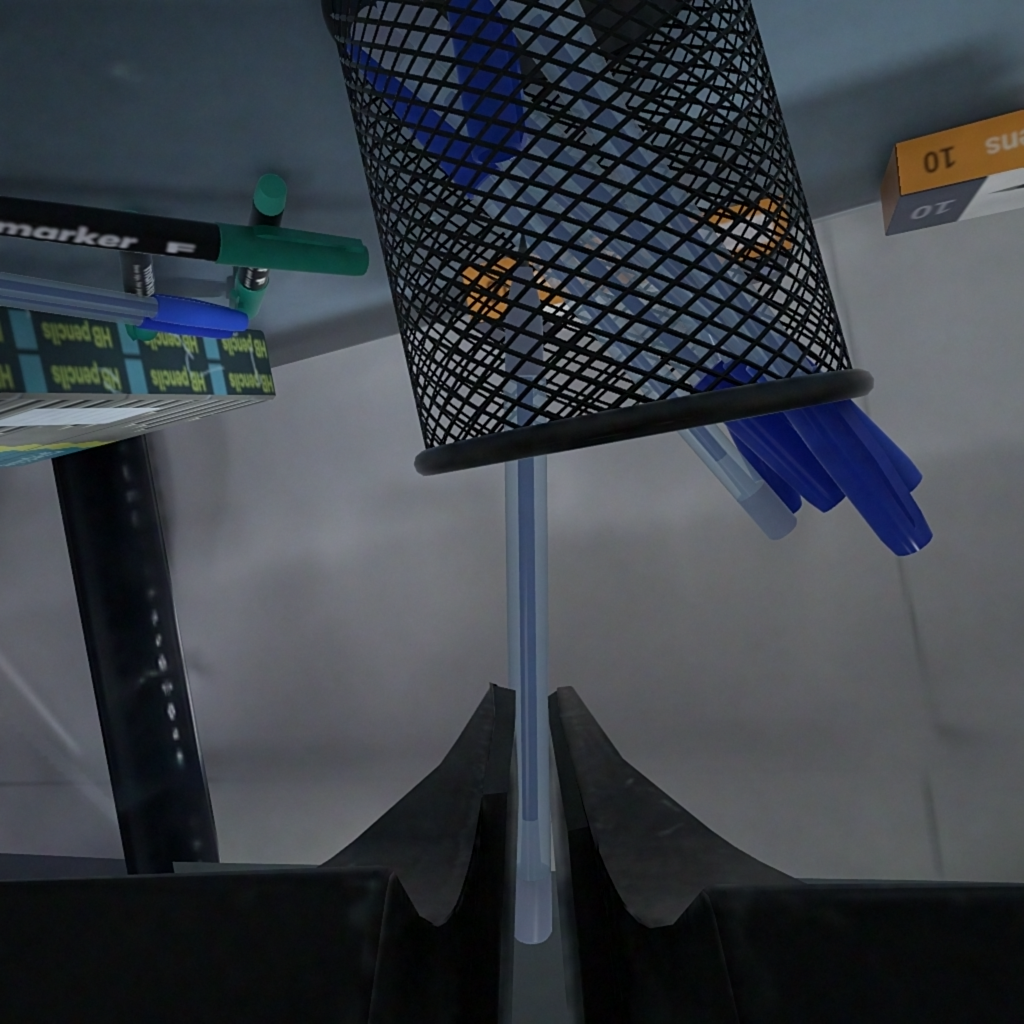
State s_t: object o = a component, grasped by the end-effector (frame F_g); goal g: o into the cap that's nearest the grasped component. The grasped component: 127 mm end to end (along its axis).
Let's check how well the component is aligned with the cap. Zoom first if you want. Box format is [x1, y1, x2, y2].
[410, 90, 620, 300]
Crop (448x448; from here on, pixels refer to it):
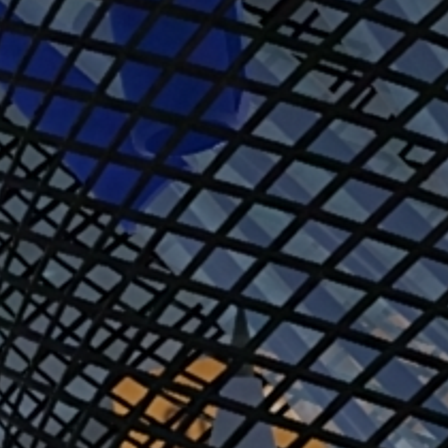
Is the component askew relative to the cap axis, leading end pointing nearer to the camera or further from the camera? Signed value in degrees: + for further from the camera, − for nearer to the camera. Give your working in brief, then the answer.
If it were straight, the component would be seen about 75° from end-on
It's seen about 75° from end-on
Its tail end leans 75 - 75 = 0°
Answer: 0
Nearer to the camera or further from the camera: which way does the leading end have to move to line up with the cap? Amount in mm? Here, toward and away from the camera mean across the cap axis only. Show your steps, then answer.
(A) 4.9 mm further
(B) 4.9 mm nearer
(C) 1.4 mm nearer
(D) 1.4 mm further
Leading end at (240, 307), cap at (188, 137)
Gap along the axis ≈ 15.9 mm
Pushed straight in, it lands at (205, 111)
Its miss has a component of 22.1 px nearer to the camera
Scale that way ≈ 4.55 px/mm
Offset = 22.1 / 4.55 = 4.9 mm
Answer: A
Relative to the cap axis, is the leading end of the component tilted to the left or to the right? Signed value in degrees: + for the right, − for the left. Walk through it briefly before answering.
Leading end at (240, 307)
10 mm back along its center line: (242, 430)
If it were straight, that would be at (262, 428)
The difference has a component of 20.2 px to the left
At about 12.14 px/mm, that's 20.2 / 12.14 = 1.7 mm
Its tail end leans asin(1.7 / 10) = 10° that way, so its leading end points to the right
Answer: +10
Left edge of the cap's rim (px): (144, 147)
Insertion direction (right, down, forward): [-0.18, -0.98, -0.06]
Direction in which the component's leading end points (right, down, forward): [-0.01, -1.00, -0.06]
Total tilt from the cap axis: 10°
